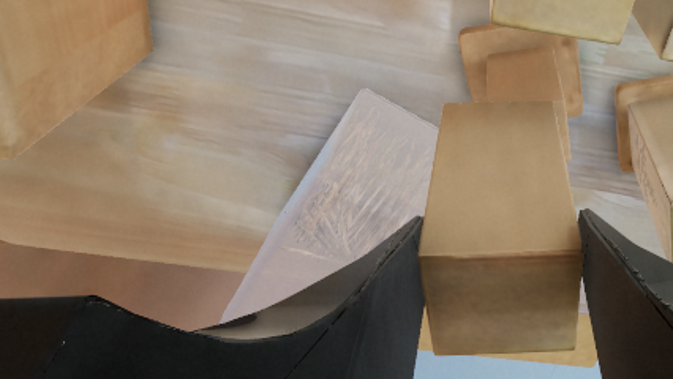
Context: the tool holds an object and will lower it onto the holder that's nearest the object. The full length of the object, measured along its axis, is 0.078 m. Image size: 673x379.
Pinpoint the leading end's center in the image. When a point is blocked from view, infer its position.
(499, 147)
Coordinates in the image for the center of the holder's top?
(530, 137)
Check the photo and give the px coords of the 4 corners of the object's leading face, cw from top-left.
(442, 102), (553, 99), (551, 187), (451, 190)
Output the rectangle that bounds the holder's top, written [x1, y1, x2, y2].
[484, 99, 572, 172]
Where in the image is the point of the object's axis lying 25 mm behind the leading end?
(500, 186)
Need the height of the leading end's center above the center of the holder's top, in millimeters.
3 mm
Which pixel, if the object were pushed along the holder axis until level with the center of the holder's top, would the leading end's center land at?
(499, 142)
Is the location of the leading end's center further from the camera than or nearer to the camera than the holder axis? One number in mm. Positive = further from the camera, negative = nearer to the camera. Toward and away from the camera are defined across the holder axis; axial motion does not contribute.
2
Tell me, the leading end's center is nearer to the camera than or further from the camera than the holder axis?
further
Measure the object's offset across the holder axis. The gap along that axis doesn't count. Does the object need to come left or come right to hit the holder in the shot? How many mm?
Right, 12 mm
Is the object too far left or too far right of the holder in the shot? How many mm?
Left, 12 mm
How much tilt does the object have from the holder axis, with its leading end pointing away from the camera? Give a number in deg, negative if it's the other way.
1
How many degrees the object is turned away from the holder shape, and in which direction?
8° clockwise
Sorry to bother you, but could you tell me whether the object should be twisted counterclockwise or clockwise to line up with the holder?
Counterclockwise
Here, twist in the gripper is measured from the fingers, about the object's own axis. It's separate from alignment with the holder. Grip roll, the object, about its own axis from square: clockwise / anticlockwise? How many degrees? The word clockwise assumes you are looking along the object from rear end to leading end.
clockwise, 1 degree
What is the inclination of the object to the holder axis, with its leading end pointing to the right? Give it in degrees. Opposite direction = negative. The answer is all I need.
0
